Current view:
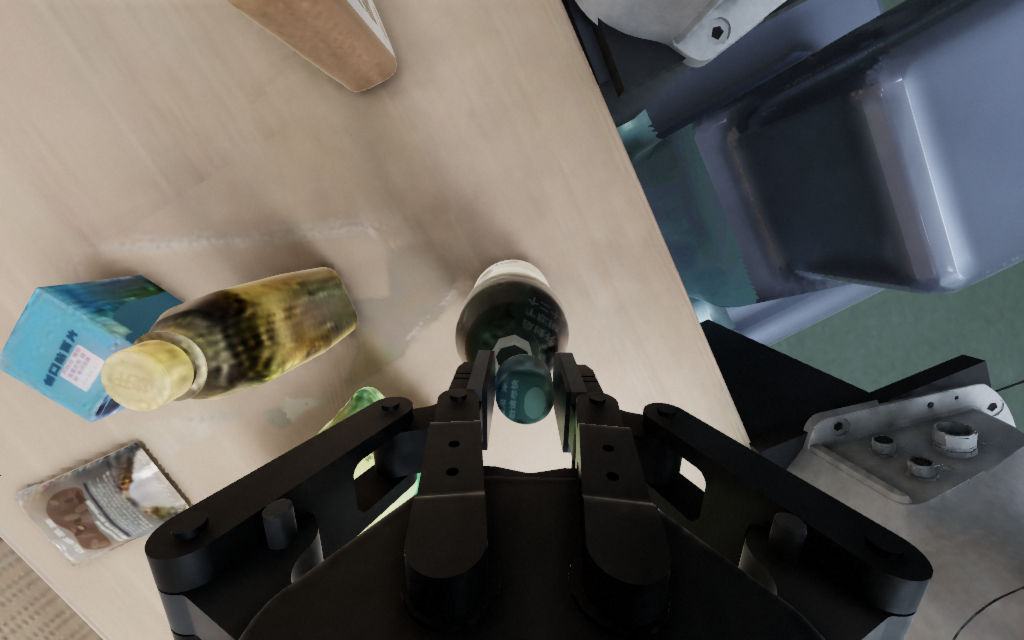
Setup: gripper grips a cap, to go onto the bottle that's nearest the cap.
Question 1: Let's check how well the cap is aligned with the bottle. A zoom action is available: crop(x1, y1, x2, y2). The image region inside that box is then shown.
crop(450, 310, 570, 430)
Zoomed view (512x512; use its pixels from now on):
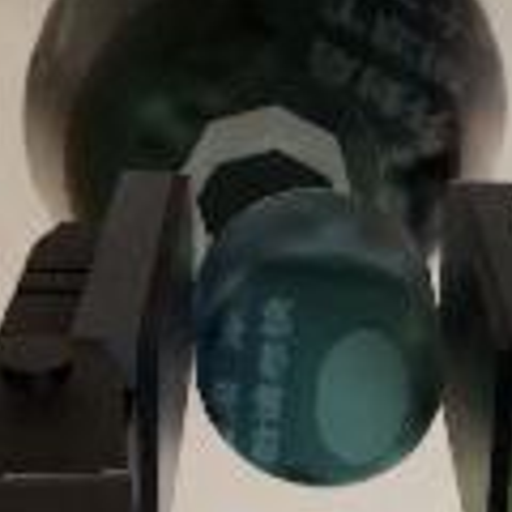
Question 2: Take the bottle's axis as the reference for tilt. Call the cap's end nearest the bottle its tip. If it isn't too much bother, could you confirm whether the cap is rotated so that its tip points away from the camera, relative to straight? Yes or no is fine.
No
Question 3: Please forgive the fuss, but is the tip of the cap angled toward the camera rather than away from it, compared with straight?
Yes
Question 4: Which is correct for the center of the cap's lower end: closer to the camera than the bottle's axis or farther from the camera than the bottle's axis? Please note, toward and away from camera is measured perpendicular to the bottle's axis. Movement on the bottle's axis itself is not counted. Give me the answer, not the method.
Farther
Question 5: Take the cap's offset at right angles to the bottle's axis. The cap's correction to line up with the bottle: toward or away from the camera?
Toward
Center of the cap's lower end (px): (315, 302)
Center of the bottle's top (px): (265, 224)
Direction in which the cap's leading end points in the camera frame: [0.00, -0.30, 0.95]
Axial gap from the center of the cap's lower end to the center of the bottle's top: 13.9 mm
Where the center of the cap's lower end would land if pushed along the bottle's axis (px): (310, 251)
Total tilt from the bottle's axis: 4°
